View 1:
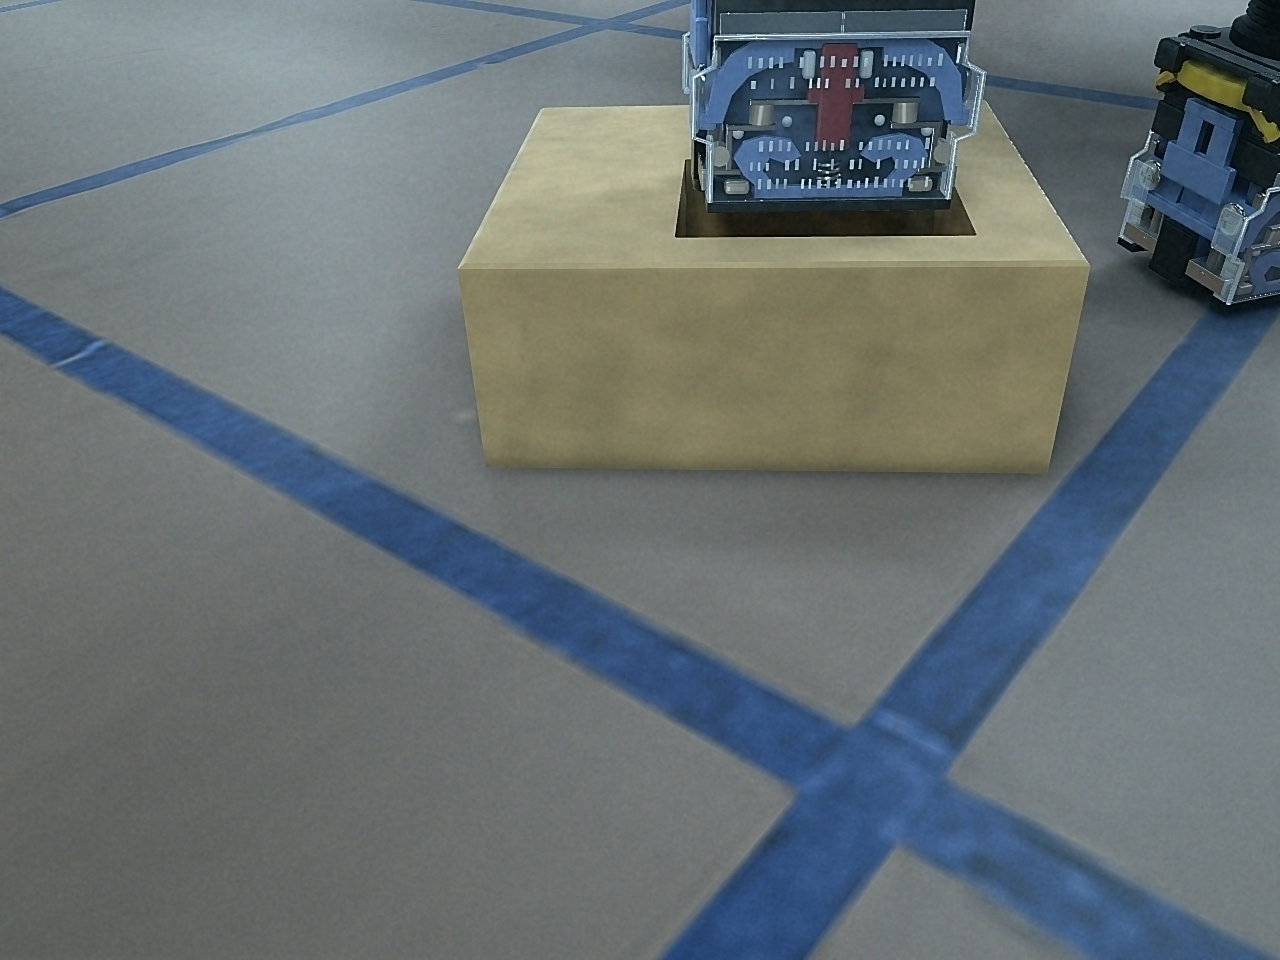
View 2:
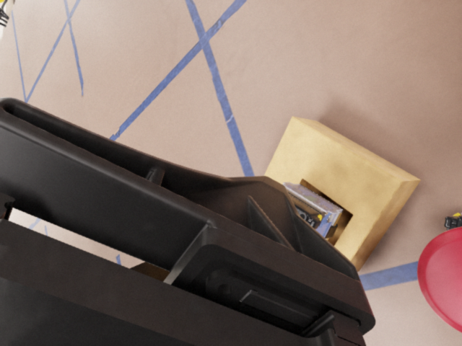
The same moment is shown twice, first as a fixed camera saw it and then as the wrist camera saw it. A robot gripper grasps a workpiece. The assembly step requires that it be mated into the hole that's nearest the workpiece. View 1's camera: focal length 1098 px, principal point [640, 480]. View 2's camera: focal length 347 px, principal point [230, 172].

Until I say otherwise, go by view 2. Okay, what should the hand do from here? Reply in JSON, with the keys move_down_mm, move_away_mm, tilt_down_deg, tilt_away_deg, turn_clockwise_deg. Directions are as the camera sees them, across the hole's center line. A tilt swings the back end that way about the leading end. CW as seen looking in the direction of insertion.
{"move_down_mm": 0.5, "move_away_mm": -0.6, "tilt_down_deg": 1, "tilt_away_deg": 3, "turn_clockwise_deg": 5}
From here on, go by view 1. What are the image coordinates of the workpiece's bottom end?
[813, 180]
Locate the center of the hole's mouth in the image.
[817, 193]
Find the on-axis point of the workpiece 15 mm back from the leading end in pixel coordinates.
[820, 68]
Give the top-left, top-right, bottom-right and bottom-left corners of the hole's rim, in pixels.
[685, 159], [941, 155], [977, 235], [674, 237]
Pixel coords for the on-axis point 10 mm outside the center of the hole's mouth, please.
[821, 122]
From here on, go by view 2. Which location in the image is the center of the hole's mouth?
[314, 216]
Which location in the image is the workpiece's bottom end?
[311, 216]
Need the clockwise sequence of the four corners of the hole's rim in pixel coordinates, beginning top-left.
[302, 178], [353, 214], [327, 257], [281, 218]
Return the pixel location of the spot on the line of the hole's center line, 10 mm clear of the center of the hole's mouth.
[305, 218]
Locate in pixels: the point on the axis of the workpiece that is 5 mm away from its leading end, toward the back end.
[307, 217]
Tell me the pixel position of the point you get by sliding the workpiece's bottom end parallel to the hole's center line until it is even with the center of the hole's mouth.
[313, 216]
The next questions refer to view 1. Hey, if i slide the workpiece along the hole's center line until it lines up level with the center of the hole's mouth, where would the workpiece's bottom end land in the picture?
[812, 194]
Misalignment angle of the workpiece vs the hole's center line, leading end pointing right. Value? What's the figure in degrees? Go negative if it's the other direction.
-1
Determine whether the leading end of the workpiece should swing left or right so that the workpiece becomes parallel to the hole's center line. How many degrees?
1 degree right
